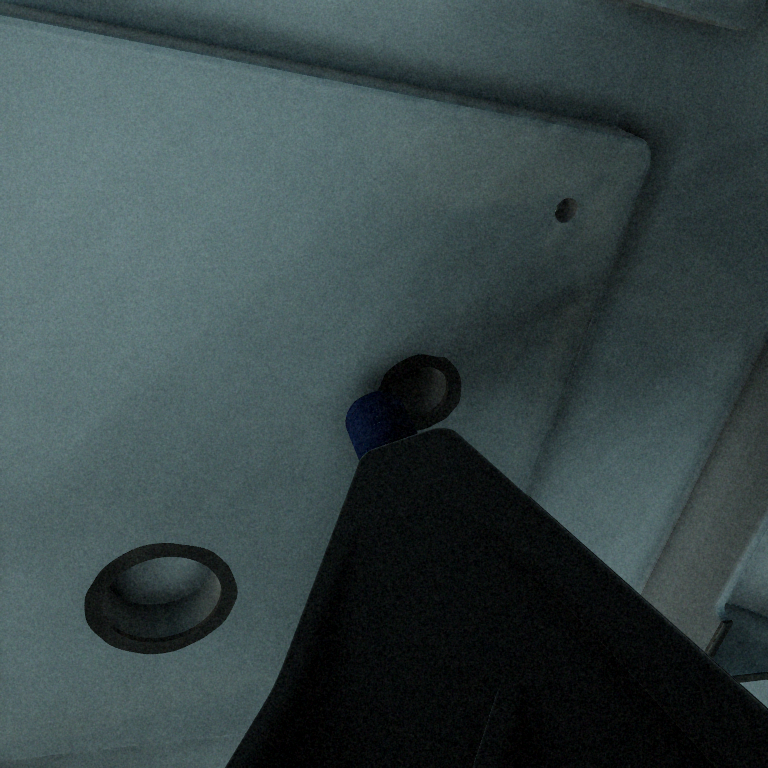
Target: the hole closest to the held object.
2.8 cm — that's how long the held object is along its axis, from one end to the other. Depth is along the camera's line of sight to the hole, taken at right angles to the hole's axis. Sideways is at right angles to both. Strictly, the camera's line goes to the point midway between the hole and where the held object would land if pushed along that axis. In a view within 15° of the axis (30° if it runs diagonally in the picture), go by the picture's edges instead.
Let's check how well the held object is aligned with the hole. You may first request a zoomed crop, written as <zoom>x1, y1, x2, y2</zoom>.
<zoom>170, 260, 500, 590</zoom>
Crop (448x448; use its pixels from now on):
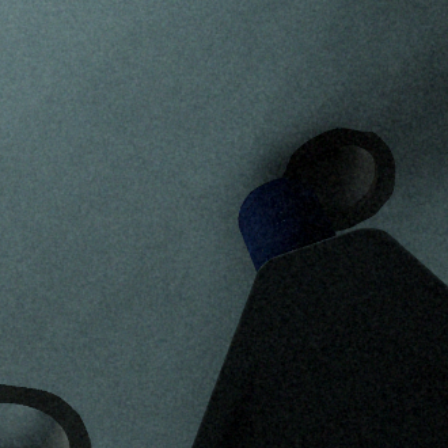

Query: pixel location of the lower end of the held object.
(277, 210)

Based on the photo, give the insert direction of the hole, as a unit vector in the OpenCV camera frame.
[-0.30, -0.50, 0.81]

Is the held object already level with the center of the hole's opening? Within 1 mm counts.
No

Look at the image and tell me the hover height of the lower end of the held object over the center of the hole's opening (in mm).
5

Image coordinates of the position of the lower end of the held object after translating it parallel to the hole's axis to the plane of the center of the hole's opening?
(262, 183)

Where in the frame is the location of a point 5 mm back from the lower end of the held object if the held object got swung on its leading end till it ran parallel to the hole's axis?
(292, 238)

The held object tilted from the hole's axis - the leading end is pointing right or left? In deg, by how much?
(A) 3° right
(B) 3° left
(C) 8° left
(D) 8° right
A

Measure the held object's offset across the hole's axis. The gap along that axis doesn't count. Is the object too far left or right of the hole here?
left

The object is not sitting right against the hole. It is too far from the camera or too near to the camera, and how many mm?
Too near to the camera, by 5 mm.

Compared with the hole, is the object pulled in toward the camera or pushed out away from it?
Pulled in
